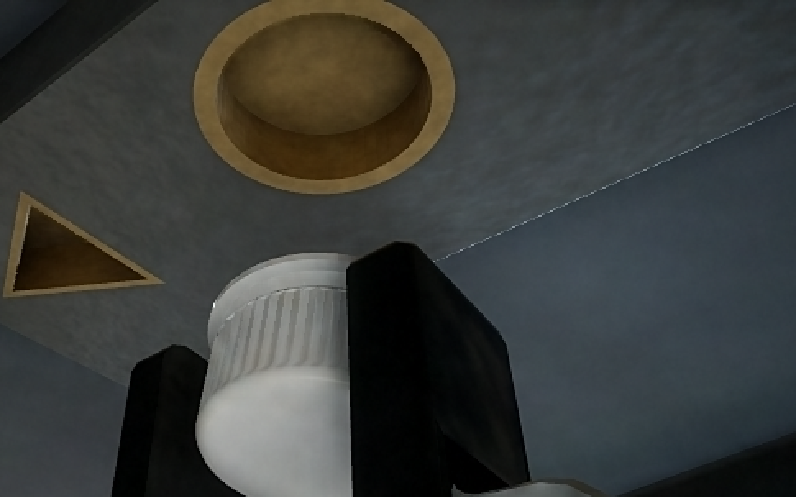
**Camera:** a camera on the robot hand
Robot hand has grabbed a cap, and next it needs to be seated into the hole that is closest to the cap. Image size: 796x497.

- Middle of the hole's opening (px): [323, 105]
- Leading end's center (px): [326, 337]
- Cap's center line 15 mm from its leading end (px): [316, 444]
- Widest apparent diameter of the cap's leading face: 237 px
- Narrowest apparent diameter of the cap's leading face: 159 px
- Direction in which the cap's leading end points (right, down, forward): [0.09, -0.73, 0.68]
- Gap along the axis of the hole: 37.1 mm
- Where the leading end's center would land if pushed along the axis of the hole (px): [321, 114]

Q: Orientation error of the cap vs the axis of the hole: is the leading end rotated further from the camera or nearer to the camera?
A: Further

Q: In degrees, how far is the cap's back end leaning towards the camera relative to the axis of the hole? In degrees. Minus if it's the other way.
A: 10

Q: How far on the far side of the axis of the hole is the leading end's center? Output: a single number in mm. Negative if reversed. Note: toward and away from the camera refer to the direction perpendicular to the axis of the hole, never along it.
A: 1.6

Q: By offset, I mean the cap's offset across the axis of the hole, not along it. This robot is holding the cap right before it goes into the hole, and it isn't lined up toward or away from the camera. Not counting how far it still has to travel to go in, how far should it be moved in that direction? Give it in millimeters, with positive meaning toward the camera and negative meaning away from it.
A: +1.6 mm
